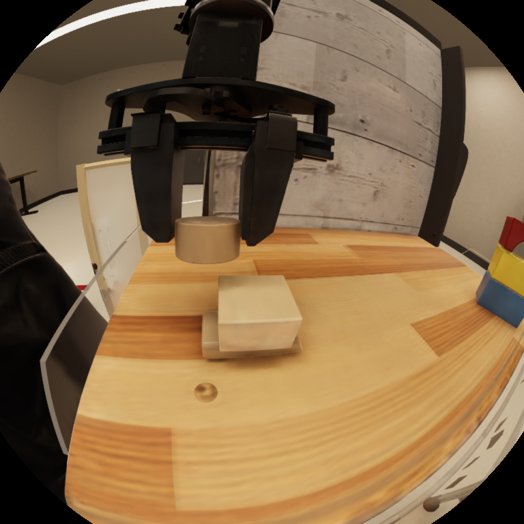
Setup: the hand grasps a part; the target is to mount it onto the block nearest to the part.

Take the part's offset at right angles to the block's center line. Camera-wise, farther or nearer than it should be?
Farther

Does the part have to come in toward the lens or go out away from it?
in

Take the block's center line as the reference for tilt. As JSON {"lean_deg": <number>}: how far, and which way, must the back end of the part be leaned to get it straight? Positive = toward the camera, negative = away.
{"lean_deg": 10}

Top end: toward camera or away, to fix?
toward

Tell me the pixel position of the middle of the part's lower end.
(207, 254)

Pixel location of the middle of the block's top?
(256, 294)

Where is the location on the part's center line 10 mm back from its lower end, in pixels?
(207, 230)

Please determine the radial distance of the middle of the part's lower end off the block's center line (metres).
0.0249 m
